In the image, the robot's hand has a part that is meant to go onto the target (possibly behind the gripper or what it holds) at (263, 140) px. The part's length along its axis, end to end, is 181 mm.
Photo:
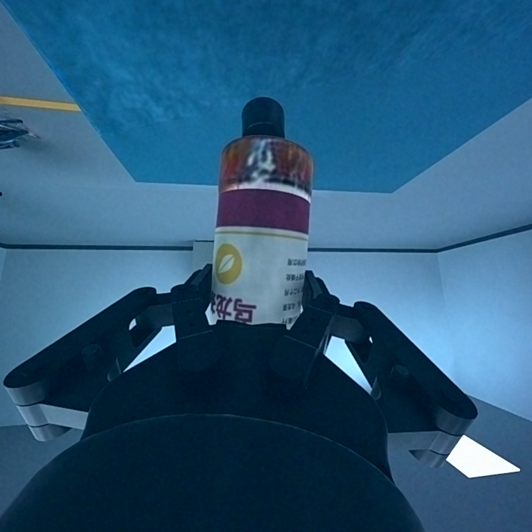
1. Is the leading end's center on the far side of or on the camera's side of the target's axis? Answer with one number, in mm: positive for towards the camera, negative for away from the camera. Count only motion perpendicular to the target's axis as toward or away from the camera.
+0.2
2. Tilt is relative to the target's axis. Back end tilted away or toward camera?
away
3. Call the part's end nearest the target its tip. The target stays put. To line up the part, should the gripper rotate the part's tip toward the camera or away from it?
Rotate the tip 13° away from the camera.
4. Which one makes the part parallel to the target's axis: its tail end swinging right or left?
Right
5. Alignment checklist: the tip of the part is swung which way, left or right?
right
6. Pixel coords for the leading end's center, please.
[267, 157]
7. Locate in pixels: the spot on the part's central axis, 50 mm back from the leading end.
[261, 230]
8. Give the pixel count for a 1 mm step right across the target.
1.4
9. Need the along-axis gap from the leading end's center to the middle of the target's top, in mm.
14.0 mm
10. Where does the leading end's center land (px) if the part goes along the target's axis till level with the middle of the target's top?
[266, 140]
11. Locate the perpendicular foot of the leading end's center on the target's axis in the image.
[263, 158]
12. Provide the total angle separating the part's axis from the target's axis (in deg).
15°
